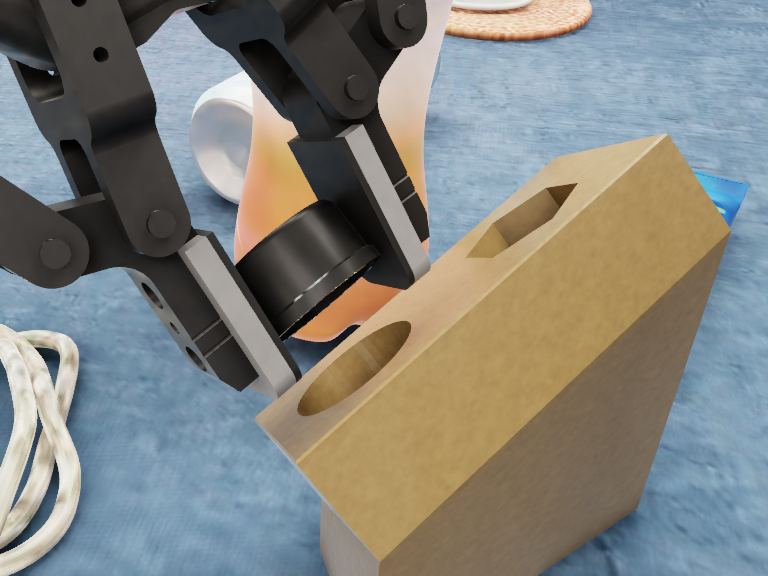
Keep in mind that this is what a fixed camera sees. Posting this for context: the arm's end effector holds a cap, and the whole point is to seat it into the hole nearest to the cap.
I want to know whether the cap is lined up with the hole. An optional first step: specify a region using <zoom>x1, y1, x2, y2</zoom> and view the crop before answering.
<zoom>190, 170, 510, 490</zoom>
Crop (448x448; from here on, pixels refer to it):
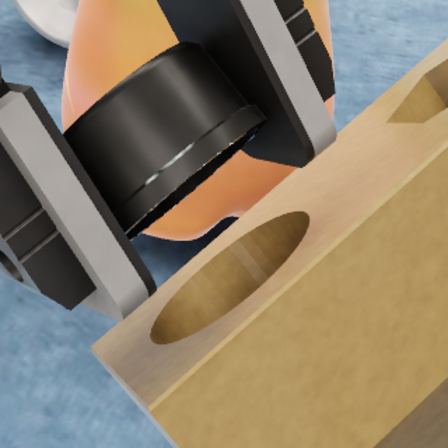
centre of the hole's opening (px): [229, 275]
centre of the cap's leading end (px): [186, 188]
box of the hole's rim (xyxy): [150, 211, 309, 344]
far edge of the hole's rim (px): [214, 256]
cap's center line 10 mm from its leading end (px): [145, 139]
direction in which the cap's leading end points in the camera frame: [0.65, 0.76, -0.04]
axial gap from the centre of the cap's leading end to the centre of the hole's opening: 18.8 mm
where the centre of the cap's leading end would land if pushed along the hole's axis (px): [259, 279]
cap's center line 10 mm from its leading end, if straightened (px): [146, 138]

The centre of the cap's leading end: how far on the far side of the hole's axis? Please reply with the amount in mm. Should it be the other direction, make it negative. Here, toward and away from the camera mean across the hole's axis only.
-13.3

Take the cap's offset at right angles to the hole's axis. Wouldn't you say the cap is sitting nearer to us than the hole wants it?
Yes

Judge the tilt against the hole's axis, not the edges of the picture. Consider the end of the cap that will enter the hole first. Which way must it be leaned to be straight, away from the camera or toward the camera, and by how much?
Away from the camera, 15°

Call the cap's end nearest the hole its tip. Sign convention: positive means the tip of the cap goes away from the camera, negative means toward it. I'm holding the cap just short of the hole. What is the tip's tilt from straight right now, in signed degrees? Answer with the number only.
-15

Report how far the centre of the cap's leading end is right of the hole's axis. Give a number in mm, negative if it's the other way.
3.5

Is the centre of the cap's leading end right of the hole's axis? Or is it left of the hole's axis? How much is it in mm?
3.5 mm right

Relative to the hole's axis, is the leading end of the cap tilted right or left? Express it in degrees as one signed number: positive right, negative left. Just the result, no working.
1
